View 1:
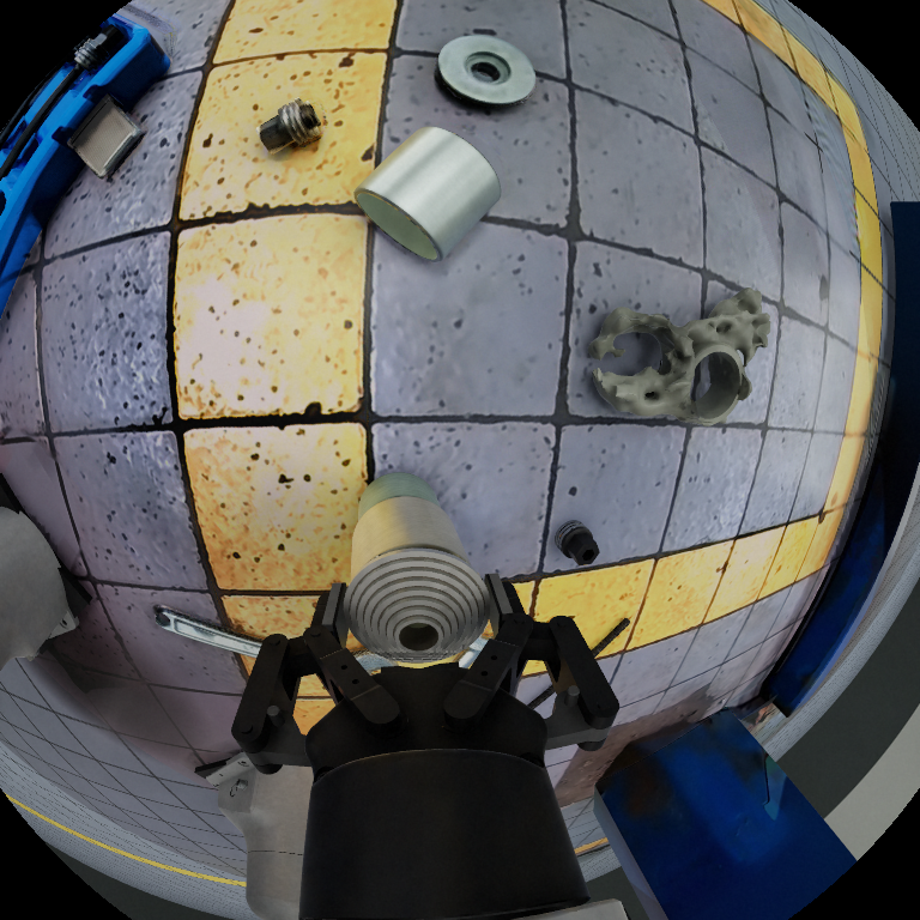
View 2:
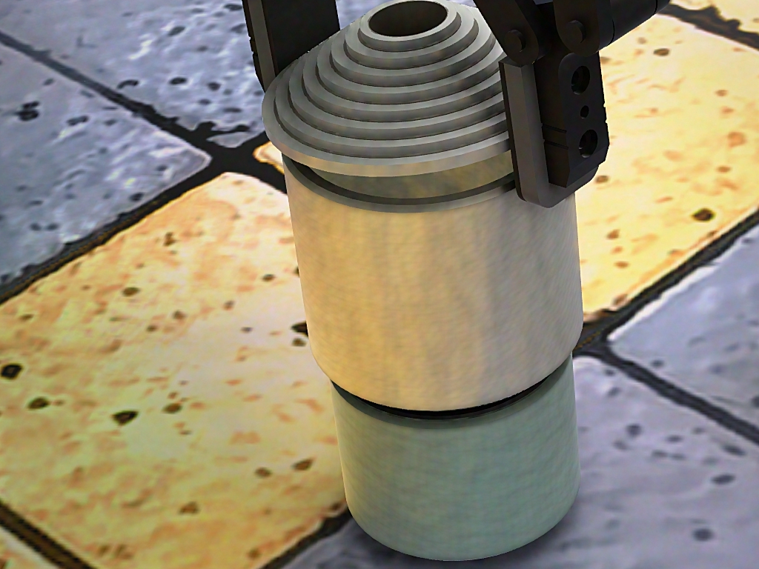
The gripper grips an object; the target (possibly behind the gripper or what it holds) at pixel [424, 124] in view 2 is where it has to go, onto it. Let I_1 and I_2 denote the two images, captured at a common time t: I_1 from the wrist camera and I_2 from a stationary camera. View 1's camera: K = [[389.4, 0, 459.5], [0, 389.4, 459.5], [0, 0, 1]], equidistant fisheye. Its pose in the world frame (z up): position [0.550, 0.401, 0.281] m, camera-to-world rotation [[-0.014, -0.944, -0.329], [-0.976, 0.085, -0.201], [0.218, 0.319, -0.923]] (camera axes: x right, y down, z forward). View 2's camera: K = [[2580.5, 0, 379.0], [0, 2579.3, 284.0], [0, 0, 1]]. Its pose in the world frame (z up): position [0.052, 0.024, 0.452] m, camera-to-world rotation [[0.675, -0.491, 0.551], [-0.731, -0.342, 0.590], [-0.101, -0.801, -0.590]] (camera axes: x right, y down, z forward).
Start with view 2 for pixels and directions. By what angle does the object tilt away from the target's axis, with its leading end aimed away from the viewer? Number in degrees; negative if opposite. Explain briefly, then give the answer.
Leading end at [420, 98]
20 mm back along its center line: [408, 22]
If it were straight, that would be at [412, 25]
The difference has a component of 3.8 px away from the viewer
At about 2.2 px/mm, that's 3.8 / 2.2 = 1.7 mm
Its back end leans asin(1.7 / 20) = 5° that way, so its leading end points toward the viewer
Answer: -5
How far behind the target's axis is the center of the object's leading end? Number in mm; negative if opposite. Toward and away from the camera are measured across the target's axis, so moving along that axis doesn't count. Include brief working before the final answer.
View 2: leading end at [420, 98], target at [424, 124]
View 1: leading end at [417, 609], target at [415, 600]
Let g be the gap along the axis, d the offset away from view 2's camera, and s the offset to the right in view 2
s ≈ -0.2 mm
In view 2 it looks 6.3 mm out along the axis: 0.84 g + 0.54 d = 6.3
In view 1 it looks 4.8 mm out along the axis: 0.64 g - 0.58 d - 0.5 s = 4.8
Solving: g = 7.4 mm, d = 0.1 mm
Answer: 0.1
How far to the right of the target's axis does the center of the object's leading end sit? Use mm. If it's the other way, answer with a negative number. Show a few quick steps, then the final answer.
Leading end at [420, 98], target at [424, 124]
Gap along the axis ≈ 7.5 mm
Pushed straight on, it lands at [423, 124]
Its miss has a component of 0.7 px to the left
Scale that way ≈ 4.21 px/mm
Offset = 0.7 / 4.21 = 0.2 mm
Answer: -0.2
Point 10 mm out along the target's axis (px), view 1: [418, 612]
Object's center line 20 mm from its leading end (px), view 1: [418, 635]
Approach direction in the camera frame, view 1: [-0.22, -0.32, 0.92]
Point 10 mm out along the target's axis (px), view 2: [420, 89]
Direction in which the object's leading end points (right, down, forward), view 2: [0.15, 0.84, 0.52]
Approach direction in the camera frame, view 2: [0.10, 0.80, 0.59]
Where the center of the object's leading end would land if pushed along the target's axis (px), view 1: [415, 600]
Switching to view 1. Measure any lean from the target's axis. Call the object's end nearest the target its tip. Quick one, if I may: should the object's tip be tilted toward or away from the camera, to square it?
Toward
